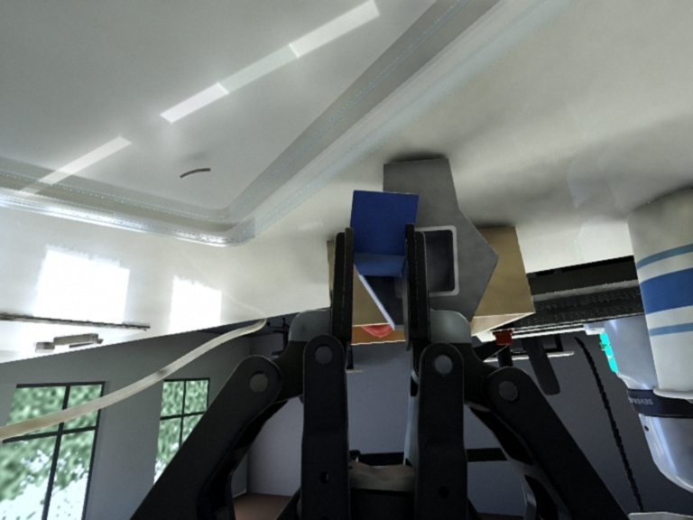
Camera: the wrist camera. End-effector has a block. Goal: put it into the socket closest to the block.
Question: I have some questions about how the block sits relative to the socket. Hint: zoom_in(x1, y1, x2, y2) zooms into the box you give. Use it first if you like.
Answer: zoom_in(260, 100, 500, 340)
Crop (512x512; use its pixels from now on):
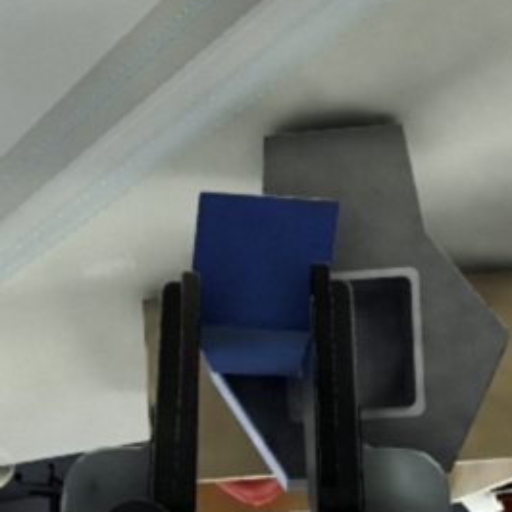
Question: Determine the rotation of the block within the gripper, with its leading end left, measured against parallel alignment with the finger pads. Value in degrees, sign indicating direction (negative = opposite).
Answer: -3
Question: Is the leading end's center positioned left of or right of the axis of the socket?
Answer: Left
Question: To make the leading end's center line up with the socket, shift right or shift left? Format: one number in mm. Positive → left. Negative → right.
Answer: -18.5
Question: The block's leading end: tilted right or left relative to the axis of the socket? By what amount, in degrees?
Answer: Left, 1 degree
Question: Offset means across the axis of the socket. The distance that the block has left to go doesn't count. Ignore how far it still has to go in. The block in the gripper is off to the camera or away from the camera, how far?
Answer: Away from the camera, 1.9 mm.
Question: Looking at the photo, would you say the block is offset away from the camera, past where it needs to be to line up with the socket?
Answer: Yes
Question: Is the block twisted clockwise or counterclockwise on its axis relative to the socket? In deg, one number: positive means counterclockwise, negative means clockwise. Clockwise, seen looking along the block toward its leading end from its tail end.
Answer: -6
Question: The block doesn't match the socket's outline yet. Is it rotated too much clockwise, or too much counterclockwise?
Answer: It's rotated too much clockwise.
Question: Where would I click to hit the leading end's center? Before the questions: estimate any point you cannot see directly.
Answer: [263, 319]
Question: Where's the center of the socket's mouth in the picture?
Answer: [354, 342]
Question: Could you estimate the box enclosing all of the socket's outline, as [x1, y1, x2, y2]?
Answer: [288, 276, 416, 412]
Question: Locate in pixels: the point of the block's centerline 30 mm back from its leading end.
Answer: [263, 255]
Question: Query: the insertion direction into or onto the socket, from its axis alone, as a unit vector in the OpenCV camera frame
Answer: [0.12, 0.31, 0.94]
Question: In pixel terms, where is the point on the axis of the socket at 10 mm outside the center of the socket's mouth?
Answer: [360, 326]
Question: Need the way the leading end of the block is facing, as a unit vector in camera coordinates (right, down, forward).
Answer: [0.10, 0.32, 0.94]
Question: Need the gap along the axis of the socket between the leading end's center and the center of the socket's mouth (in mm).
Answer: 2.5 mm
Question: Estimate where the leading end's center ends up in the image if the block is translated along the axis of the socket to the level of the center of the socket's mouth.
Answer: [263, 323]
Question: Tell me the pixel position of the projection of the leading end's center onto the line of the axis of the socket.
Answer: [356, 338]
